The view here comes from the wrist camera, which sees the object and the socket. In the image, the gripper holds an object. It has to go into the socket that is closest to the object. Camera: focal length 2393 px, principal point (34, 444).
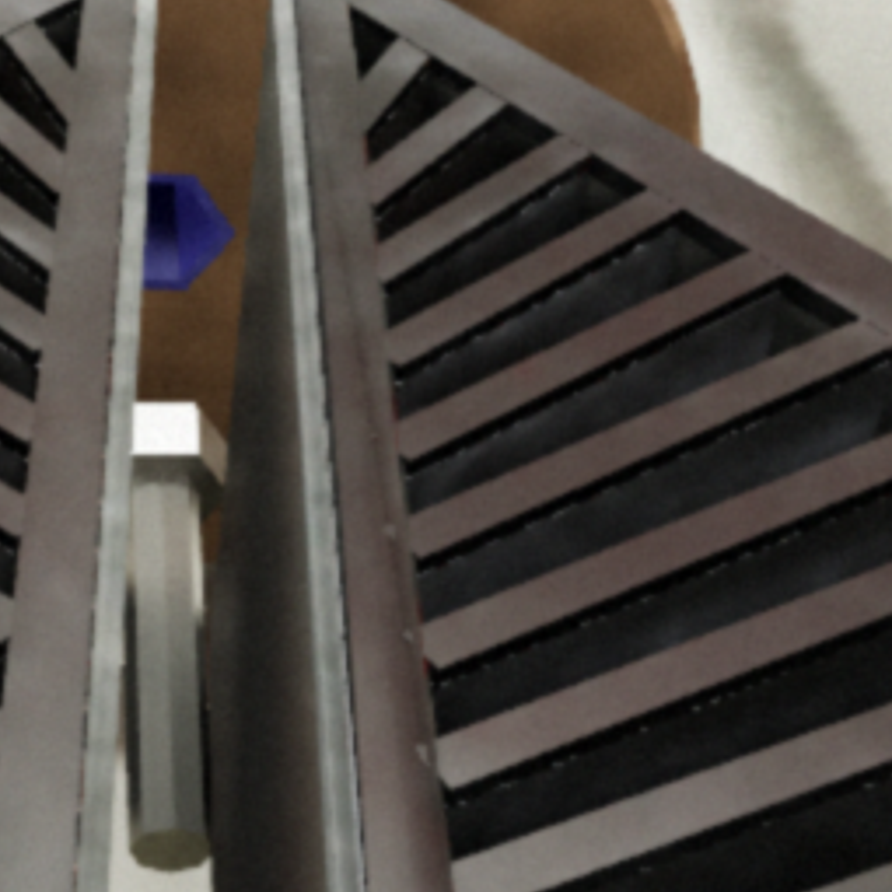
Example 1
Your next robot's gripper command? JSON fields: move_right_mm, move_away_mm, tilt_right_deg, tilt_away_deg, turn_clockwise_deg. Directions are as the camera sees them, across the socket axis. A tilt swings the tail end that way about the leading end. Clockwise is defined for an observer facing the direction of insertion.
{"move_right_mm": -0.2, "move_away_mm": 0.0, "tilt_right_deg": 0, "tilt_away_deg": -1, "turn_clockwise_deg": 0}
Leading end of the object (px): (156, 443)
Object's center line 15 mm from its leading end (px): (170, 797)
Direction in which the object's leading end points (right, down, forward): [0.00, -0.77, 0.64]
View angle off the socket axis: 43.8°
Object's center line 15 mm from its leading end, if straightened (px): (169, 792)
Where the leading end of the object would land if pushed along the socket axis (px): (149, 232)
